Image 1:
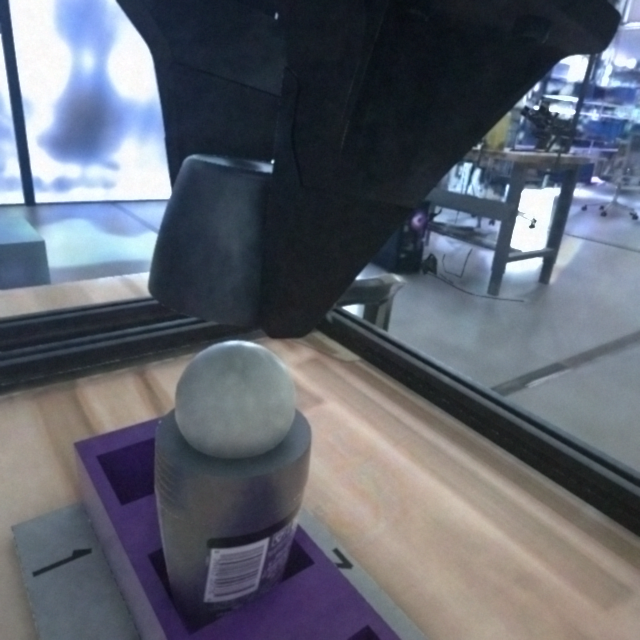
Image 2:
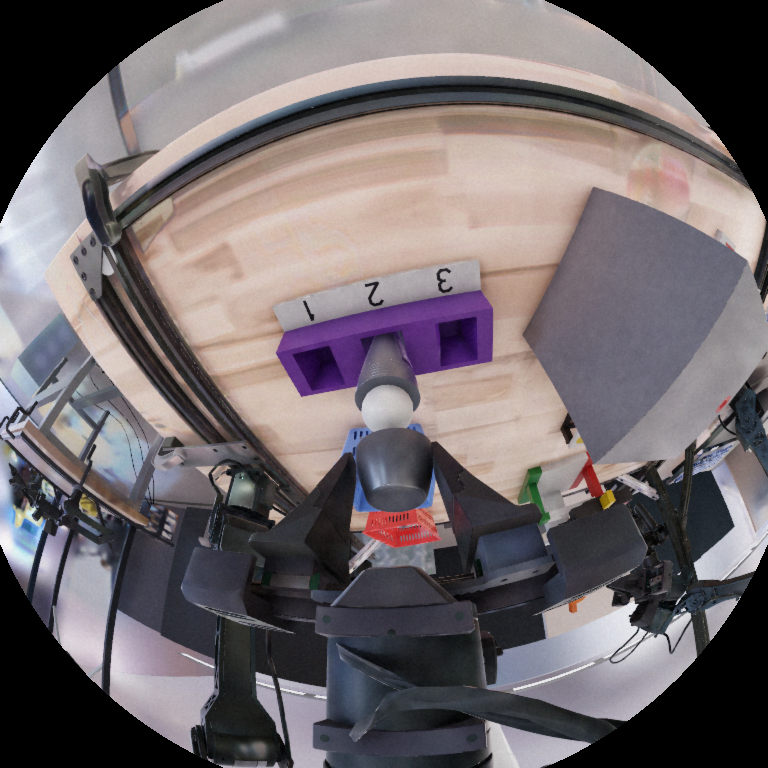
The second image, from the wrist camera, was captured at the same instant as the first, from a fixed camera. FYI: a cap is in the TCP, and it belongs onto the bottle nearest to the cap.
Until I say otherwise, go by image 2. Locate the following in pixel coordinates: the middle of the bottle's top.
(388, 430)
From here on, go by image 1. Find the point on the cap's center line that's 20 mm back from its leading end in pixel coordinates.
(250, 213)
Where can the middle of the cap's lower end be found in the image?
(241, 292)
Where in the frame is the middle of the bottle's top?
(237, 347)
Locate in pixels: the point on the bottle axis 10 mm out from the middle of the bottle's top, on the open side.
(237, 313)
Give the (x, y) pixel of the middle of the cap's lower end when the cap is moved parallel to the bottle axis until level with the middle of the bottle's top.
(241, 352)
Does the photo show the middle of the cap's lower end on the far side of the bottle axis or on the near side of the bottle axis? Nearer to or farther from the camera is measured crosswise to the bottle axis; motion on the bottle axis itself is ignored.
near side
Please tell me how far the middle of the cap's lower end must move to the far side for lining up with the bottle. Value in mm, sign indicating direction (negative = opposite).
+2.8
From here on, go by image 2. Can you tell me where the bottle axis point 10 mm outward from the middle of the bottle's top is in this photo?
(388, 444)
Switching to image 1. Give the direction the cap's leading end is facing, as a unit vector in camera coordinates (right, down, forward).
[-0.16, 0.92, 0.35]
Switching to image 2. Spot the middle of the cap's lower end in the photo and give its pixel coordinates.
(394, 453)
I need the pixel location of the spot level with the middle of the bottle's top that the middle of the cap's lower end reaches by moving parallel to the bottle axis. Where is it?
(393, 430)
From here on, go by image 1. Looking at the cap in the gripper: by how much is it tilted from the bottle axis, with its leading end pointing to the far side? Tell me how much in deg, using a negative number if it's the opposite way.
-1.5
